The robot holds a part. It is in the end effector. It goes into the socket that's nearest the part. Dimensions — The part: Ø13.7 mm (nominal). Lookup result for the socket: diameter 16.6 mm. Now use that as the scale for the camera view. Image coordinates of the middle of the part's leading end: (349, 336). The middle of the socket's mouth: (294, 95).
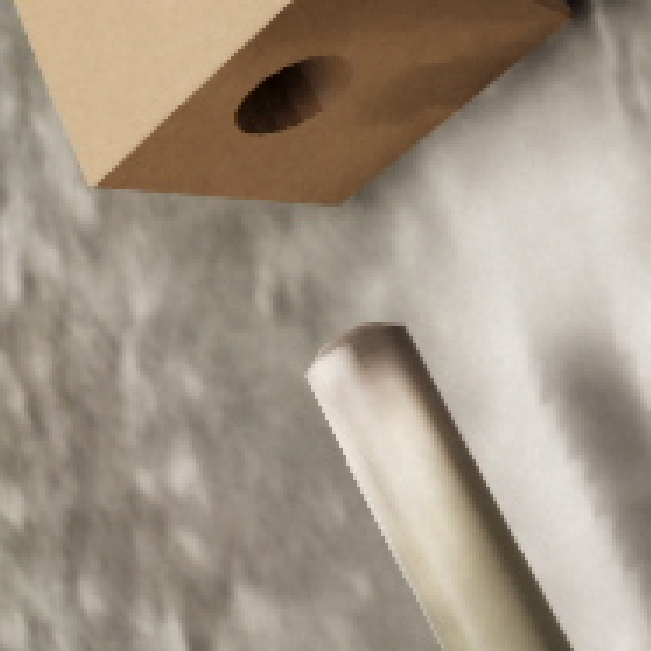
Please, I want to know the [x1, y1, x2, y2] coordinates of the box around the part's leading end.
[304, 313, 394, 359]
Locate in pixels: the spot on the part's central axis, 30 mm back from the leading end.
(457, 551)
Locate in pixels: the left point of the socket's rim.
(236, 126)
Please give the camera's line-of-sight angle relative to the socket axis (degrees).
64°
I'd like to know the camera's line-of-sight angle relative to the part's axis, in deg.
79°
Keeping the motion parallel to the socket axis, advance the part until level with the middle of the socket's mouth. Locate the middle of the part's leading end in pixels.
(252, 146)
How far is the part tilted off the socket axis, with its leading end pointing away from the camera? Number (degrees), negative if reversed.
-4
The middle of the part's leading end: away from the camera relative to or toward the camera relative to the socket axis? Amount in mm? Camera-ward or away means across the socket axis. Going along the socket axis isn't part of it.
Away, 8 mm
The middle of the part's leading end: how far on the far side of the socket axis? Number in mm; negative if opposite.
+8
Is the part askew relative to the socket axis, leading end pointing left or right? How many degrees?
Right, 1°
